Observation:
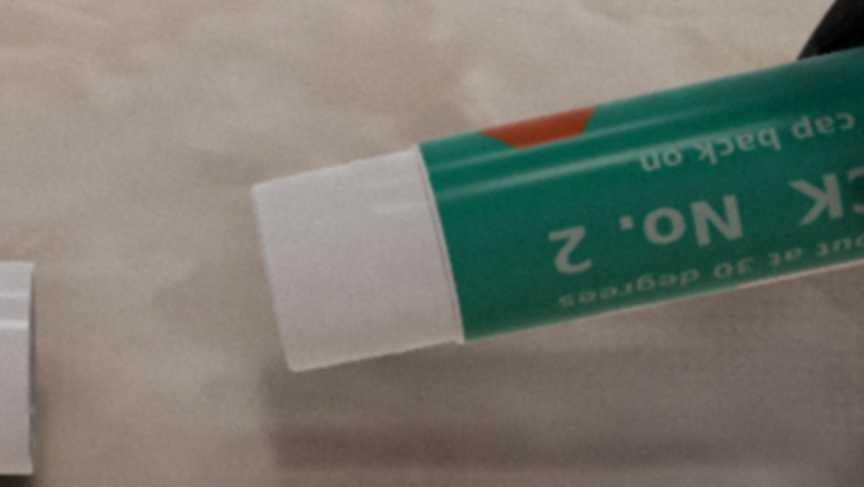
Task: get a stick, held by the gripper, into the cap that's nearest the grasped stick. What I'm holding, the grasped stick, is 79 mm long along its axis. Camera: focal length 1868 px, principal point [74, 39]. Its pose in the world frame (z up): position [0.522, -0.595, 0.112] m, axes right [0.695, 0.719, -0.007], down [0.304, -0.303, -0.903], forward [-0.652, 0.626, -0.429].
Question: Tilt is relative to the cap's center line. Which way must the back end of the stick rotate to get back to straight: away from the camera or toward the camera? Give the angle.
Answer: Away from the camera, 7°

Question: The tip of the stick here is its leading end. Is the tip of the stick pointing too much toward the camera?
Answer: No

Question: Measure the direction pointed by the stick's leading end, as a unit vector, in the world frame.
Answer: [-0.68, -0.70, -0.24]

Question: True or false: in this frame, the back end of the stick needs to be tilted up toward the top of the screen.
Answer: False

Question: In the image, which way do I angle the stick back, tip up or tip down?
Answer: Tip up

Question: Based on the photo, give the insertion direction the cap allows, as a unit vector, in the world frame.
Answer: [-0.70, -0.71, 0.00]

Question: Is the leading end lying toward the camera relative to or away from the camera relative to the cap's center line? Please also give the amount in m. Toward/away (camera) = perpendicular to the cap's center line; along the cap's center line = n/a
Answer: Unclear from this view: probably between 0.0110 m toward and 0.0080 m away. I'd look again from closer, or from another side.
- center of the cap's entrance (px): [32, 367]
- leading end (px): [270, 278]
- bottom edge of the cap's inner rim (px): [31, 469]
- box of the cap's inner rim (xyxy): [28, 267, 35, 468]
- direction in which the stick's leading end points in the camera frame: [-0.97, 0.22, 0.11]
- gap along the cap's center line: 0.0223 m
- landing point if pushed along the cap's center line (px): [33, 277]
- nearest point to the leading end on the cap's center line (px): [272, 367]
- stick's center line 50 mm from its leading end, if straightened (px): [805, 279]
